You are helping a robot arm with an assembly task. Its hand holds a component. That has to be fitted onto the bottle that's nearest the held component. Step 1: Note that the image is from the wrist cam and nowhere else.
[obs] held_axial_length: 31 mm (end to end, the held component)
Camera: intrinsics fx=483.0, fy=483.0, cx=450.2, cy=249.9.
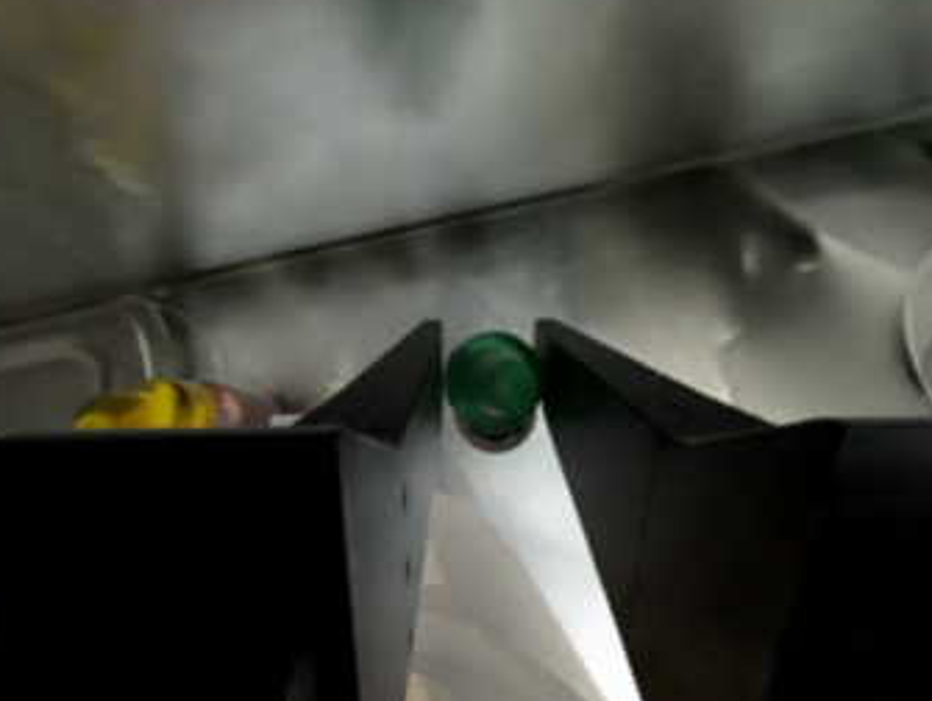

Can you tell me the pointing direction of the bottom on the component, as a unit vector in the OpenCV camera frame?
[-0.01, 0.22, 0.97]

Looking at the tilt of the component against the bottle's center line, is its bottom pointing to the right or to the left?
left

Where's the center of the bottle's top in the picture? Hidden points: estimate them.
(494, 406)

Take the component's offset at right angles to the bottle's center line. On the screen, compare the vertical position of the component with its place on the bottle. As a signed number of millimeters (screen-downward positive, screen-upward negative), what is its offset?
-6 mm

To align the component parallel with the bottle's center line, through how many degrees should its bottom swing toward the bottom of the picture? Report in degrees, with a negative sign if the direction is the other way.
6.8

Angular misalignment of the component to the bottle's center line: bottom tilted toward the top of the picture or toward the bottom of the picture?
up

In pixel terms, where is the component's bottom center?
(487, 377)

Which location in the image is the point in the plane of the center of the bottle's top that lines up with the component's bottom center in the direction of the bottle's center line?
(488, 380)
